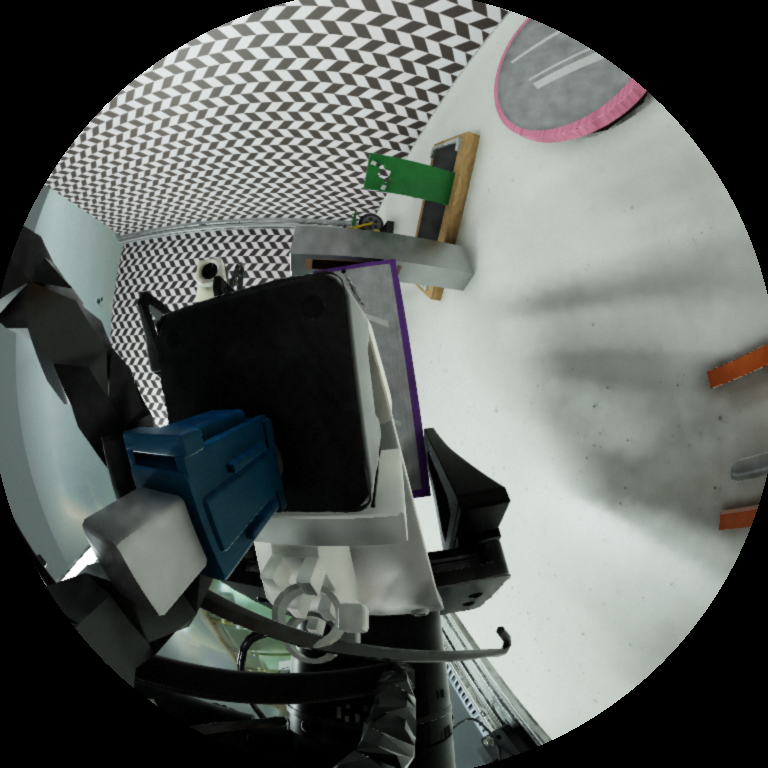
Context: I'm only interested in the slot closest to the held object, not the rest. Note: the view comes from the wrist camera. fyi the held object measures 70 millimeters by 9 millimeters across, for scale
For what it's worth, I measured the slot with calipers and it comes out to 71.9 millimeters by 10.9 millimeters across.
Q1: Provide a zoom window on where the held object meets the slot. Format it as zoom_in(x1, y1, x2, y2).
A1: zoom_in(270, 190, 420, 340)
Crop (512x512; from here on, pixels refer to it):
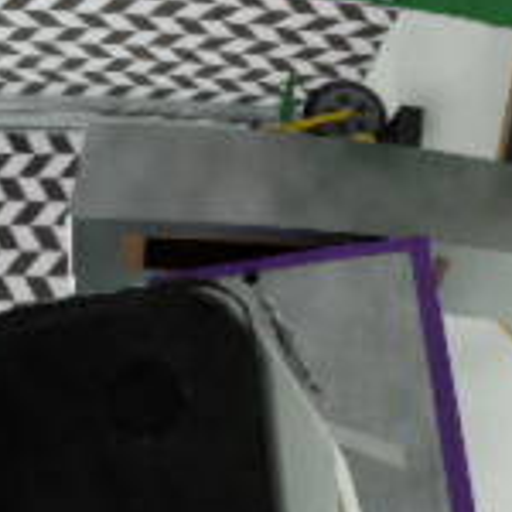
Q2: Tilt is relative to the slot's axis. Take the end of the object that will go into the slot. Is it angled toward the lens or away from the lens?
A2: Toward the lens
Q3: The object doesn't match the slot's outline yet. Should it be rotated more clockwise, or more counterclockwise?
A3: It should be rotated more clockwise.
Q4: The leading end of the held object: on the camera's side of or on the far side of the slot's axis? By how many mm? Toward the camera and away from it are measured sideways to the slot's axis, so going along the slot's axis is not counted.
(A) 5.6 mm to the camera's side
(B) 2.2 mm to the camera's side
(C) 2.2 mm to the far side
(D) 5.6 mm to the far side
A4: B
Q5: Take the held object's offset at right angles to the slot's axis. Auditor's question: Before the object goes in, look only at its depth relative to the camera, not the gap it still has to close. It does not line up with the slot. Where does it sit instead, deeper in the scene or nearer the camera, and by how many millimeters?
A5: Nearer the camera, 2.2 mm
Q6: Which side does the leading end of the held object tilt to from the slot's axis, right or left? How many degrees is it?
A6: Left, 1°
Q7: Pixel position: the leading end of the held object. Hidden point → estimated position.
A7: (286, 265)
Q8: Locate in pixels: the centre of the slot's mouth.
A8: (286, 260)
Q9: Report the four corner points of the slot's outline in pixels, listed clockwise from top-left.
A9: (143, 236), (430, 258), (419, 288), (142, 268)
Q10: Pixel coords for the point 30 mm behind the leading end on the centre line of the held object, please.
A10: (293, 360)
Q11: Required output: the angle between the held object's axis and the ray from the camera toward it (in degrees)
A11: 47°
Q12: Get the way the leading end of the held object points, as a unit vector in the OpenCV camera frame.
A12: [-0.11, -0.95, 0.30]
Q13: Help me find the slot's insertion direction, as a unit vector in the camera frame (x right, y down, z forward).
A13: [-0.10, -0.92, 0.39]
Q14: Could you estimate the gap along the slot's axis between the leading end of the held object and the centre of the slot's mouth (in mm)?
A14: 4.2 mm
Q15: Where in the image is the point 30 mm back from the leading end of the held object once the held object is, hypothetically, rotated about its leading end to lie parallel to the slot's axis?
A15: (290, 353)
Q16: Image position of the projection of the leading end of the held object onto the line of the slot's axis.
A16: (286, 271)
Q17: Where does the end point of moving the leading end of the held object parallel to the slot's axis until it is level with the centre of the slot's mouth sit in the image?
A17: (286, 254)
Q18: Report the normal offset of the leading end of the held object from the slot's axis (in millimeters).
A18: 2.2 mm
